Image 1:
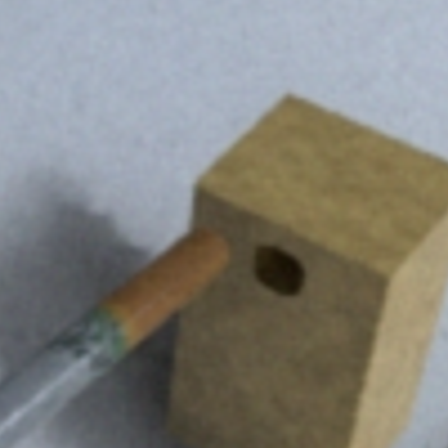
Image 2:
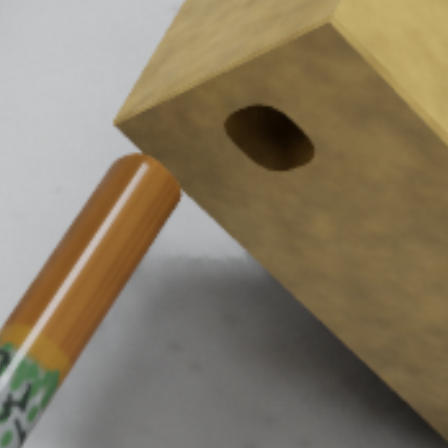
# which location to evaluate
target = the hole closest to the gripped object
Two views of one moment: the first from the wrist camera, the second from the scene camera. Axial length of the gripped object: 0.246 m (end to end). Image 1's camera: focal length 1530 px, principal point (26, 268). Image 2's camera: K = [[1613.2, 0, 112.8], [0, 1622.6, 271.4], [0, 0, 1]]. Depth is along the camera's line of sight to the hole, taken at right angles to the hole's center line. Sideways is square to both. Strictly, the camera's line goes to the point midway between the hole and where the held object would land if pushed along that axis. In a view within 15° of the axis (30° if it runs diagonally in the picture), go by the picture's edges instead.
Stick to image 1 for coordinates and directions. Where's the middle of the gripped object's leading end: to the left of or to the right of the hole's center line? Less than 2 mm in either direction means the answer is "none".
Left
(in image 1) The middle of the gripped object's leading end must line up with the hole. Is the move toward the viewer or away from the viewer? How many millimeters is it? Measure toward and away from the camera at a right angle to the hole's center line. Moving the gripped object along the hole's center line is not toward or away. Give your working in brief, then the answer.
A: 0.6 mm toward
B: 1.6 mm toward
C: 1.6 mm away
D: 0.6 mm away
Image 1: leading end at (211, 246), hole at (278, 270)
Image 2: leading end at (150, 175), hole at (269, 138)
Let g be the gap along the axis, d the offset away from image 1's camera, and s the offset to the right in image 1
s ≈ -9.1 mm
In image 1 it looks 3.7 mm out along the axis: 0.74 g + 0.67 d + 0.02 s = 3.7
In image 2 it looks -8.2 mm across the axis (right is positive): 0.62 d + 0.79 s = -8.2
Solving: g = 6.7 mm, d = -1.6 mm
So: C
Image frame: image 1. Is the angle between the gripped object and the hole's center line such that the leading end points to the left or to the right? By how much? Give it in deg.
Right, 4°
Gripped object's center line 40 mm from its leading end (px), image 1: (21, 402)
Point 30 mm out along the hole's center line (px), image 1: (161, 397)
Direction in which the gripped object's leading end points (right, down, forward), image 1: [0.66, -0.49, 0.57]
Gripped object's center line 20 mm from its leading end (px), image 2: (41, 340)
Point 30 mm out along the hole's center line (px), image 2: (133, 398)
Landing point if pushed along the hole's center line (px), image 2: (179, 123)
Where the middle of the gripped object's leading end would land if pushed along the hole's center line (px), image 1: (236, 221)
